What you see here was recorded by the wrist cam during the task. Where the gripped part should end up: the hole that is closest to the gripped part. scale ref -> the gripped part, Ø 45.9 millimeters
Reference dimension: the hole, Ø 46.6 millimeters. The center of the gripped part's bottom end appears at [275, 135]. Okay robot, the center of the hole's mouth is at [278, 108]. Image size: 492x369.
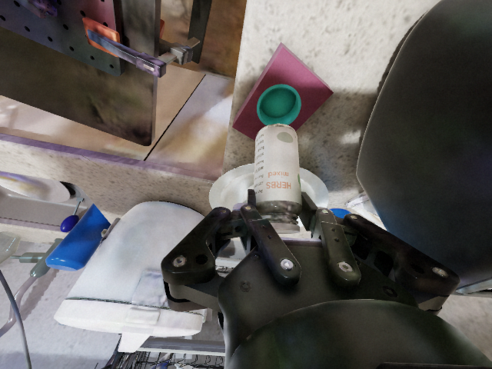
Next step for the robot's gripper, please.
Tilt the gripped part's tail end 4 degrees right and 20 degrees toward the camera, pivoting on its leading end. Shift the gripped part 6 mm right and 13 mm toward the camera. Then guide it straight in.
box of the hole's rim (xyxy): [259, 87, 298, 125]
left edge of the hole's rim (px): [259, 112]
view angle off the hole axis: 25 degrees
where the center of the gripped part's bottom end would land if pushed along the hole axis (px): [274, 119]
